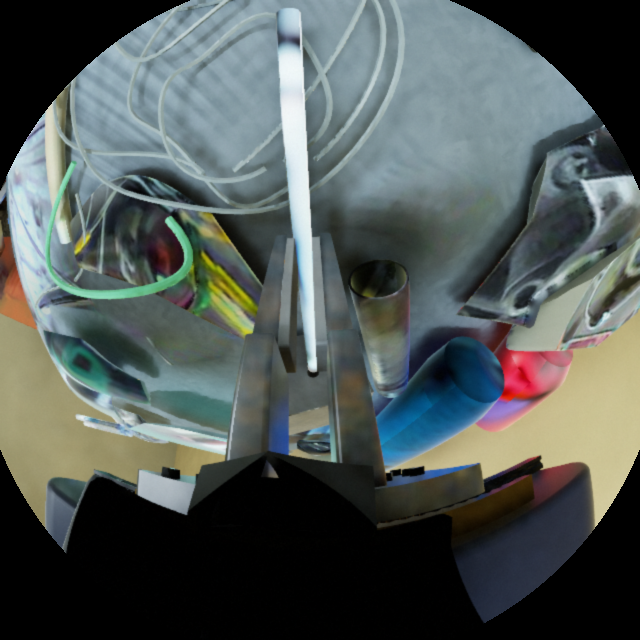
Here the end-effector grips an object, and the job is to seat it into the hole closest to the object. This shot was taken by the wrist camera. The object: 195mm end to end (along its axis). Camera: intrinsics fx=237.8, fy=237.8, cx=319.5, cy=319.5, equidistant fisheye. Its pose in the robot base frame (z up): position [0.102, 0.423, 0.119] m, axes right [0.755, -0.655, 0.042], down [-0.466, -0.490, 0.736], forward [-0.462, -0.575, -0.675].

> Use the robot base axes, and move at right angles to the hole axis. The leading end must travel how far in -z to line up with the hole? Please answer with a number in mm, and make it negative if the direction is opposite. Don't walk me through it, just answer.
-3.3
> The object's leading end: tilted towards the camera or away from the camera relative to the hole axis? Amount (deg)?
0.5° towards
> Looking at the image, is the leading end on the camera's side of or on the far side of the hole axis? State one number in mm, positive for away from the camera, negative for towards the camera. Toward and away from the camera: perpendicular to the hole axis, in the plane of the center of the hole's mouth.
3.2
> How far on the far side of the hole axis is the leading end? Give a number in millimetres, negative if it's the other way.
3.2
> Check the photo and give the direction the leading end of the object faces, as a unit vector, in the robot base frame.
[-0.63, -0.77, 0.01]
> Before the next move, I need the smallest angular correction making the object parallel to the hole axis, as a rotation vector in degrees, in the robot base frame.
[0, 0, -2]
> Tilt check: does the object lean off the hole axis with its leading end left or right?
right
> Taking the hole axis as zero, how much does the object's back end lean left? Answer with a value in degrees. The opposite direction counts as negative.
1.6
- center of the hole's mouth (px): (313, 372)
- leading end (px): (313, 368)
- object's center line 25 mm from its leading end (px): (311, 347)
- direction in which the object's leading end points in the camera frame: [0.03, 0.68, 0.73]
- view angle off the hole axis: 29.9°
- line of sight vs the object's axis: 31.4°
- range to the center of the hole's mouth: 17.2 cm
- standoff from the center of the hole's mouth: 0.3 mm
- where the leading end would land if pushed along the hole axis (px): (313, 368)
